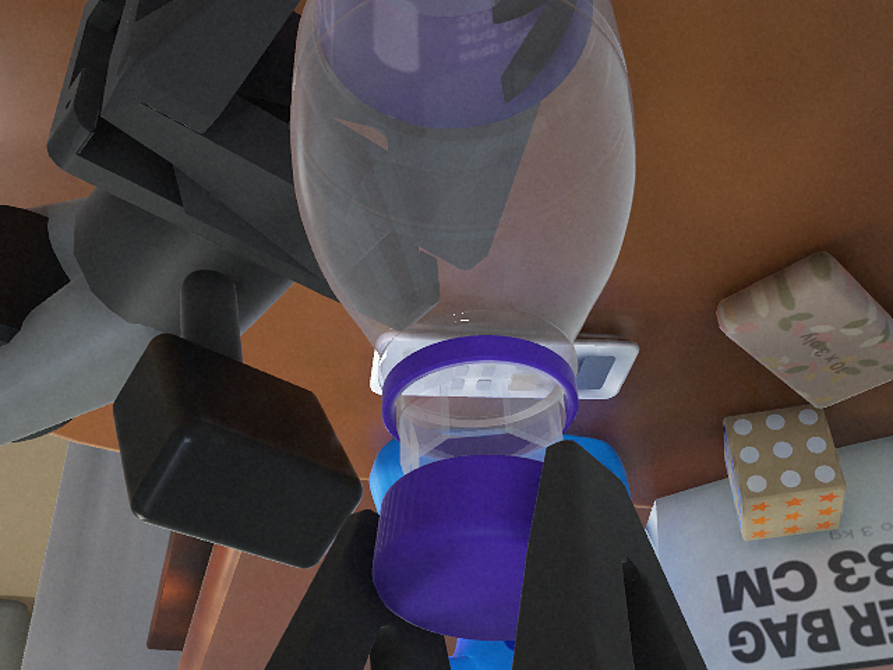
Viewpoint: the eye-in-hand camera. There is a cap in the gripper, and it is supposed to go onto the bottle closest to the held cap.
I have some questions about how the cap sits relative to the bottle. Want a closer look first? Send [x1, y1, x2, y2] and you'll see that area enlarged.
[290, 320, 610, 640]
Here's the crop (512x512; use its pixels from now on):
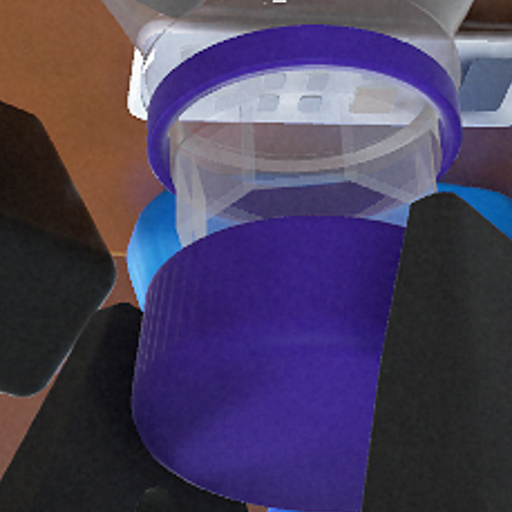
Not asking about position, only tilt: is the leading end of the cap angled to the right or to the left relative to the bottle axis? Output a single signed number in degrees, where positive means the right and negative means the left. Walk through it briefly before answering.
Leading end at [322, 313]
10 mm back along its center line: [320, 423]
If it were straight, that would be at [330, 428]
The difference has a component of 9.8 px to the left
At about 12.63 px/mm, that's 9.8 / 12.63 = 0.8 mm
Its rear end leans asin(0.8 / 10) = 5° that way, so its leading end points to the right
Final answer: 5
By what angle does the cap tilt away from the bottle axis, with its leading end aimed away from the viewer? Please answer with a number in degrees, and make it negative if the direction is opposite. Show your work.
If it were straight, the cap would be seen about 64° from end-on
It's seen about 59° from end-on
Its rear end leans 64 - 59 = 5° toward the viewer, so its leading end points away from the viewer
Final answer: 5
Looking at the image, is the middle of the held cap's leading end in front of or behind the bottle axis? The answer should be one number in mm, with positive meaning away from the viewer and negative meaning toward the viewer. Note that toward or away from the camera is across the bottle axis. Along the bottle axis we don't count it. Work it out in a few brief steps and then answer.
Leading end at [322, 313], bottle at [312, 243]
Gap along the axis ≈ 9.0 mm
Pushed straight on, it lands at [315, 218]
Its miss has a component of 24.6 px toward the viewer
Scale that way ≈ 5.53 px/mm
Offset = 24.6 / 5.53 = 4.4 mm
Final answer: -4.4
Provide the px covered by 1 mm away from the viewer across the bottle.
5.4
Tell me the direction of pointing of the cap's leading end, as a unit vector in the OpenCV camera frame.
[0.04, -0.75, 0.66]
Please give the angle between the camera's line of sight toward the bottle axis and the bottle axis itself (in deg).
62 degrees
